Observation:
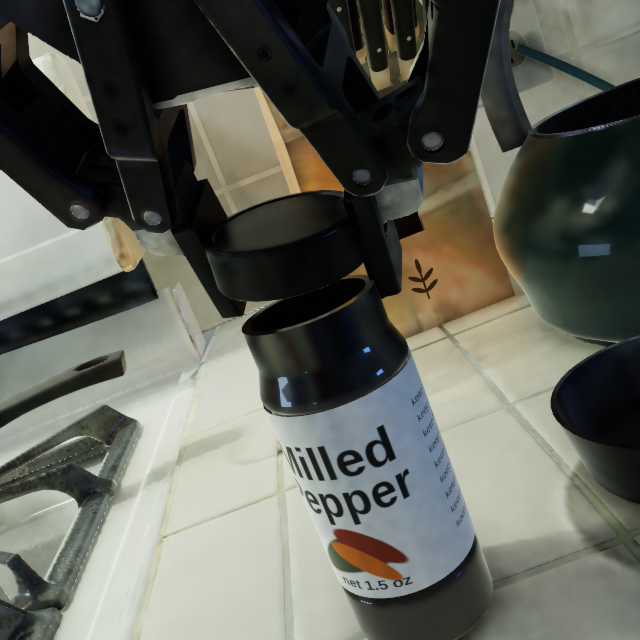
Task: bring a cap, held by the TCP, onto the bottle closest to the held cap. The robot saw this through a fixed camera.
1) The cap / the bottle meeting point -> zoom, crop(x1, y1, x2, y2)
crop(180, 150, 470, 440)
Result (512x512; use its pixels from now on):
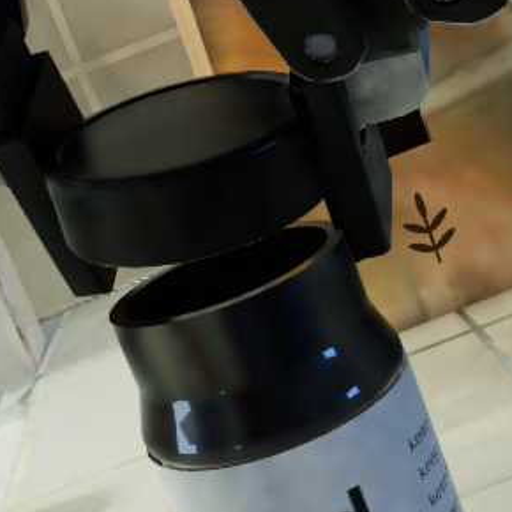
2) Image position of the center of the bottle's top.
x=224, y=271
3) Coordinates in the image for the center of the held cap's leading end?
x=201, y=202
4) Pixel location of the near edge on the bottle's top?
x=237, y=302
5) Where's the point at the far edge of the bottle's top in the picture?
x=214, y=245
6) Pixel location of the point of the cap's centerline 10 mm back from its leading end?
x=185, y=144
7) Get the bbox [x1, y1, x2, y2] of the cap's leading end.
[66, 145, 336, 269]
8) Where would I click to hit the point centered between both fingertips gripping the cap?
x=237, y=244
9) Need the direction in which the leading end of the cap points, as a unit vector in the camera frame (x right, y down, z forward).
[0.24, 0.87, 0.44]
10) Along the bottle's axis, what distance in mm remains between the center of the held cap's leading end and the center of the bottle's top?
10.7 mm
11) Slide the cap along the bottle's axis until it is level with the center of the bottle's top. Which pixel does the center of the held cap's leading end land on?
x=225, y=263
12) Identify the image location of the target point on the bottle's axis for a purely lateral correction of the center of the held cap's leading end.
x=200, y=209
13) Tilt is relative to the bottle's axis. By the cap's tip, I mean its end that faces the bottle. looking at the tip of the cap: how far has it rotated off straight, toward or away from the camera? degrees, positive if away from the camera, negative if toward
+11°
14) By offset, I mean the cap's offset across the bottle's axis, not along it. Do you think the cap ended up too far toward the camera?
No
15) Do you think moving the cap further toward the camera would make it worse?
No
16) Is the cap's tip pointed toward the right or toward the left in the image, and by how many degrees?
Toward the left, 6°
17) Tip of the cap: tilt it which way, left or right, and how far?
6° to the right
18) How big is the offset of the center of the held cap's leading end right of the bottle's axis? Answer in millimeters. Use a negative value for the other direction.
0.5
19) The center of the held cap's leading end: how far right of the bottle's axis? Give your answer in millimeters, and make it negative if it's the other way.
0.5
